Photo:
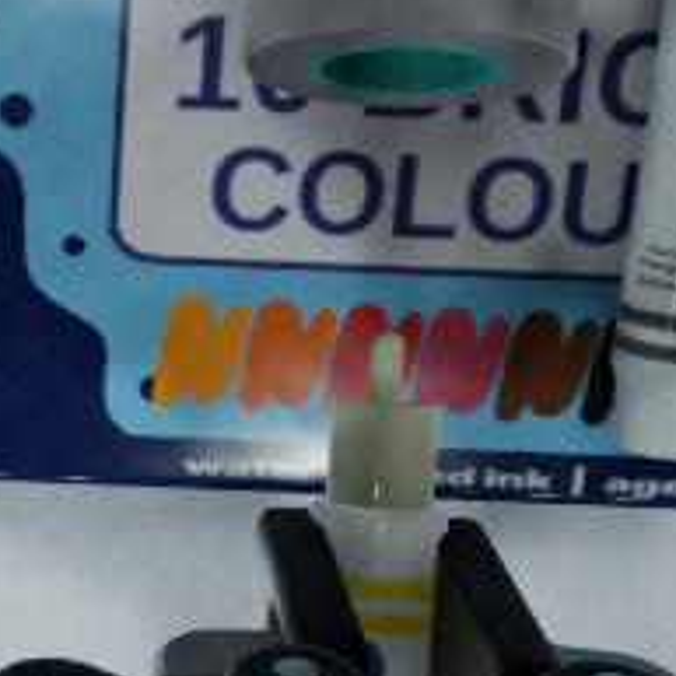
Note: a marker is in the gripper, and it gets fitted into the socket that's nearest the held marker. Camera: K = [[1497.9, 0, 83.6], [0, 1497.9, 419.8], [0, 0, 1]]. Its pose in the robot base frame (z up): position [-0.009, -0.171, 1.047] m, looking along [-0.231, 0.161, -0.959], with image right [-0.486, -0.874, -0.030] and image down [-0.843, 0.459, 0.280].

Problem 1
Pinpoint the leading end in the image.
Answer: (389, 331)

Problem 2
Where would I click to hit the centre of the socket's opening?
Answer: (405, 71)

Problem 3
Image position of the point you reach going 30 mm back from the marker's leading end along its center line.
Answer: (372, 603)

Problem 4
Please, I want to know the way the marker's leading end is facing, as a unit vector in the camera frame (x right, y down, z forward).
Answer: [0.05, -1.00, -0.06]

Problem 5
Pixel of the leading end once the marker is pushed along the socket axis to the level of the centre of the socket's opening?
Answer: (403, 78)

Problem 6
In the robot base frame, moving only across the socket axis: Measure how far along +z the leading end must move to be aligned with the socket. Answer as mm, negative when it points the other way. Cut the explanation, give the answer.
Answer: 3.1

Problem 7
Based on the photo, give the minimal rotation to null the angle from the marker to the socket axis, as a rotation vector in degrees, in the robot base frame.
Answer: [2, 4, 0]

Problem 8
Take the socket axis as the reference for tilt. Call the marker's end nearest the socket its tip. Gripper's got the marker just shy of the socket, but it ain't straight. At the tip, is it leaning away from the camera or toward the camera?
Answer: Toward

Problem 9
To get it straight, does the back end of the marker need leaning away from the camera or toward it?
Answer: Toward the camera

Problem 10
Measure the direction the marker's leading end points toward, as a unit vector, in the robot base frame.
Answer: [0.83, -0.51, -0.22]

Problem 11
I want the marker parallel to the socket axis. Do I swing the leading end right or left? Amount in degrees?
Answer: left, 0.6°
